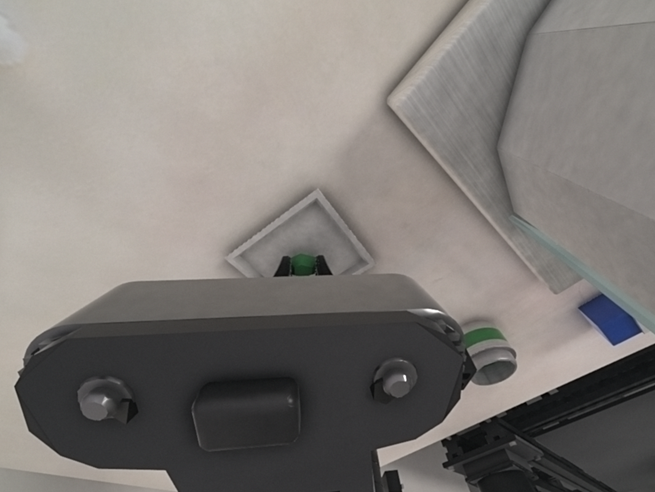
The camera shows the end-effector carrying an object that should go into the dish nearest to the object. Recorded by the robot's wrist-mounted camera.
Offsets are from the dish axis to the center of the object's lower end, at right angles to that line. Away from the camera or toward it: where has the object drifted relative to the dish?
Toward it
